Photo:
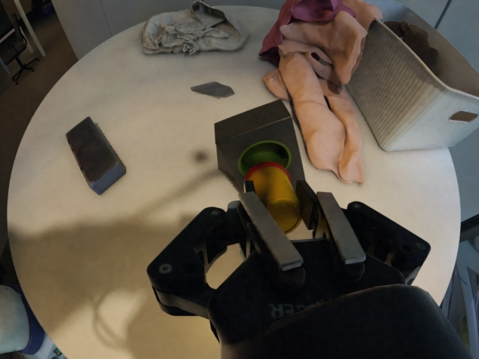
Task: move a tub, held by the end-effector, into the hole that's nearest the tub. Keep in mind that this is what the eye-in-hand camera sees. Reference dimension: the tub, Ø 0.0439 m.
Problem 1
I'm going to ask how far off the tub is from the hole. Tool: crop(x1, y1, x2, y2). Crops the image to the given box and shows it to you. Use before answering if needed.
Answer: crop(200, 110, 340, 250)
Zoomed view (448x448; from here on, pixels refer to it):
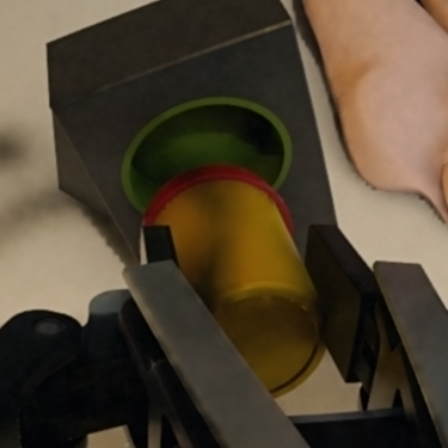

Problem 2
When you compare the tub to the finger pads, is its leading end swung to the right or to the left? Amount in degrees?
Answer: 3 deg left

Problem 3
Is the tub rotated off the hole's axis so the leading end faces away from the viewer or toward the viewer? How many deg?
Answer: 17 deg away

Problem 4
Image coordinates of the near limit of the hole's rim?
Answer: (191, 108)

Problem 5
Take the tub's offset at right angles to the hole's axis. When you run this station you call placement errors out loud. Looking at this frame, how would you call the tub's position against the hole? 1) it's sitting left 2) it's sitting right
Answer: 1

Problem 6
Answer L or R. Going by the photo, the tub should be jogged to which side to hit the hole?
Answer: R

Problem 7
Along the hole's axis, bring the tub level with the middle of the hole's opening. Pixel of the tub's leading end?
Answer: (206, 208)

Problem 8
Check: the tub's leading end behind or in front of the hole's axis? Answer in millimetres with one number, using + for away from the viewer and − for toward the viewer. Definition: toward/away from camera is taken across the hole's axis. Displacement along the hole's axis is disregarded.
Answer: 16

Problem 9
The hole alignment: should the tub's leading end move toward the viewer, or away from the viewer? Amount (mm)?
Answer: 16 mm toward

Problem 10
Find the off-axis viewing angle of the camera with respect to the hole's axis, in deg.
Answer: 44

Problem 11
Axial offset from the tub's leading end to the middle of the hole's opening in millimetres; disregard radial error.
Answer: 8 mm

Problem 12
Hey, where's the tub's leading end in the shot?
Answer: (212, 228)

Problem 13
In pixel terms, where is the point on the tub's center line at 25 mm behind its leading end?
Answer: (228, 274)

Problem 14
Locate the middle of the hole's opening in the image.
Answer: (208, 168)
